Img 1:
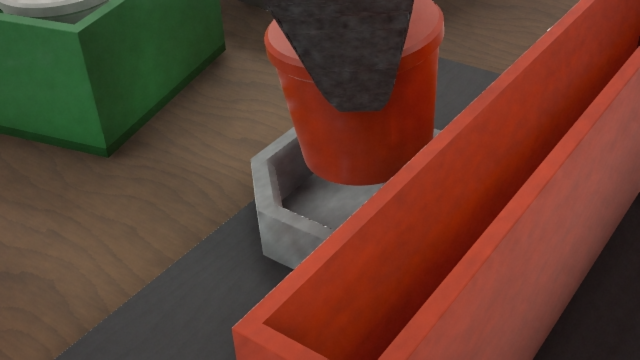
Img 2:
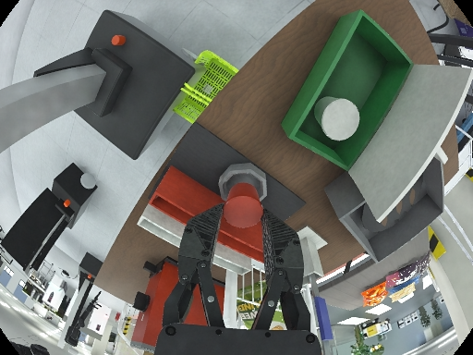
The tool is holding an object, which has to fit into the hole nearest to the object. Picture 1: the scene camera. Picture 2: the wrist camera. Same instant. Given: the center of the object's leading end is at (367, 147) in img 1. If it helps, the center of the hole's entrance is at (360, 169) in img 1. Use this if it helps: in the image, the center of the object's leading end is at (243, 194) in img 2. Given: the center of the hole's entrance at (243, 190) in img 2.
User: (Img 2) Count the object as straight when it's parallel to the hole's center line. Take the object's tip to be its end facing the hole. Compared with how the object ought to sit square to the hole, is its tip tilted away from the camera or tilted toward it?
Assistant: Away from the camera
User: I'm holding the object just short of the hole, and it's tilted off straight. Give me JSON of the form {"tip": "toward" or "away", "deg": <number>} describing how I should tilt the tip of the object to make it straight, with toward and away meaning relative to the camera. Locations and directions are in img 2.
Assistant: {"tip": "toward", "deg": 5}
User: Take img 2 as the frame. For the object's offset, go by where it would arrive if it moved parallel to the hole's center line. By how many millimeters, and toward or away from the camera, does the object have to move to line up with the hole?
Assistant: 1.8 mm toward the camera.
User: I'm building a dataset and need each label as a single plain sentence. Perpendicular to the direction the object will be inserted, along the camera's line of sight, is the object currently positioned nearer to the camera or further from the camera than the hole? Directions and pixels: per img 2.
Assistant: It is positioned further from the camera.
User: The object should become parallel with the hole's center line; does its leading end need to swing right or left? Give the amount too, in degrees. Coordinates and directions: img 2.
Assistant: 0°
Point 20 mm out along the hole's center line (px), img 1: (360, 100)
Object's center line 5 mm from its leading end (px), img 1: (365, 130)
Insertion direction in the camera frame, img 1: [0.04, 0.80, 0.59]
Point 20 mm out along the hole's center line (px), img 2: (243, 201)
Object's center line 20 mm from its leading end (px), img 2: (243, 205)
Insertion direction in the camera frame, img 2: [0.04, -0.55, 0.84]
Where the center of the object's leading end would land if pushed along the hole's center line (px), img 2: (243, 191)
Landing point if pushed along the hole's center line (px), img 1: (367, 168)
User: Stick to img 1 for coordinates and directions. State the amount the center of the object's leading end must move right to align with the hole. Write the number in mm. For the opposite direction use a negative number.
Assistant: -1.7
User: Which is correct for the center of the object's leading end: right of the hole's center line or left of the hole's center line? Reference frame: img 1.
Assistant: Right
